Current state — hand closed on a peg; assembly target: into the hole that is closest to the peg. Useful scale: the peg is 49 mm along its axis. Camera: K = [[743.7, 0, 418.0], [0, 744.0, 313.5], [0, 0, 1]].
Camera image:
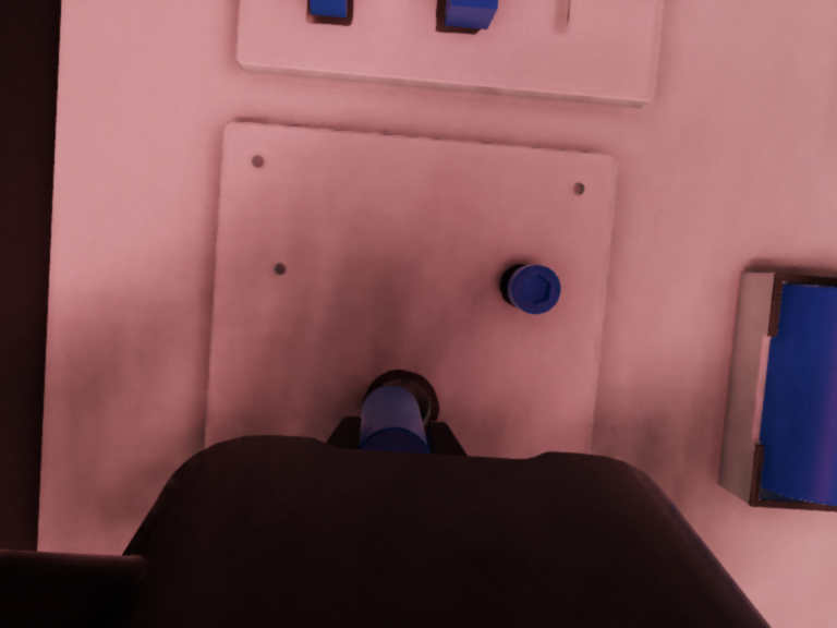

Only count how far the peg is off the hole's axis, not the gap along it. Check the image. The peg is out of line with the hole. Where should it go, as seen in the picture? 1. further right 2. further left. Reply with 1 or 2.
1
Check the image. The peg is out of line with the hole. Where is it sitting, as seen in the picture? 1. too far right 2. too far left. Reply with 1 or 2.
2
